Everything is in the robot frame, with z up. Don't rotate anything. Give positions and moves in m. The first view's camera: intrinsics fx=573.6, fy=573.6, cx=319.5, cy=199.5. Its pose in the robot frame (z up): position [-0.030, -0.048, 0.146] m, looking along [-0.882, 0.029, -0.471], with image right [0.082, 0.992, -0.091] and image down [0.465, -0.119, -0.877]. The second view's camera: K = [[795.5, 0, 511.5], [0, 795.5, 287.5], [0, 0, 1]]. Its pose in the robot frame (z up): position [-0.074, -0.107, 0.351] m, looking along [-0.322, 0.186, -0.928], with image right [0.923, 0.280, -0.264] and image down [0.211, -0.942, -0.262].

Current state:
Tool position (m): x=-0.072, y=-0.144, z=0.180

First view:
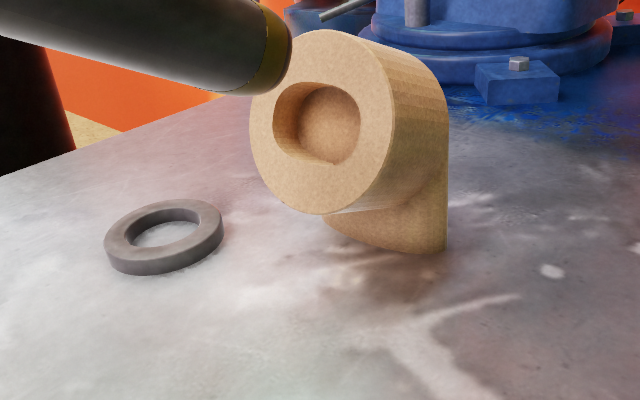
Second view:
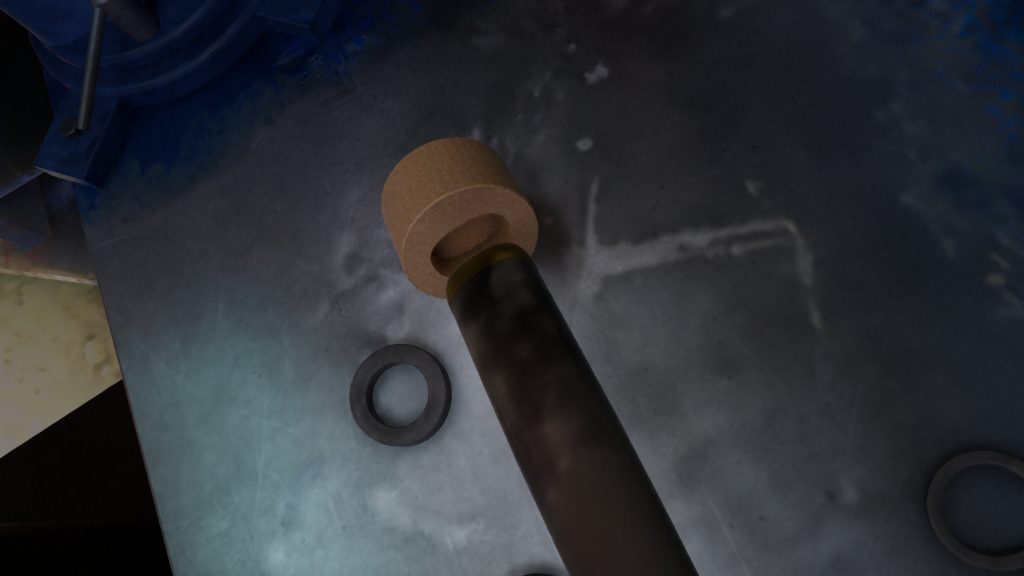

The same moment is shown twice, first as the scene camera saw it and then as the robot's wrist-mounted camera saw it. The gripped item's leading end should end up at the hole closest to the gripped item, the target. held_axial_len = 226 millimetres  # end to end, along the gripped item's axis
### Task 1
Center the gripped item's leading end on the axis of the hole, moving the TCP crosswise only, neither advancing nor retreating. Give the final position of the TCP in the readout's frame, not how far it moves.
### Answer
x=-0.070, y=-0.150, z=0.166
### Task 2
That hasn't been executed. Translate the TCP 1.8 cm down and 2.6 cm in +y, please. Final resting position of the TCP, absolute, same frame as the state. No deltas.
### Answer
x=-0.072, y=-0.118, z=0.162
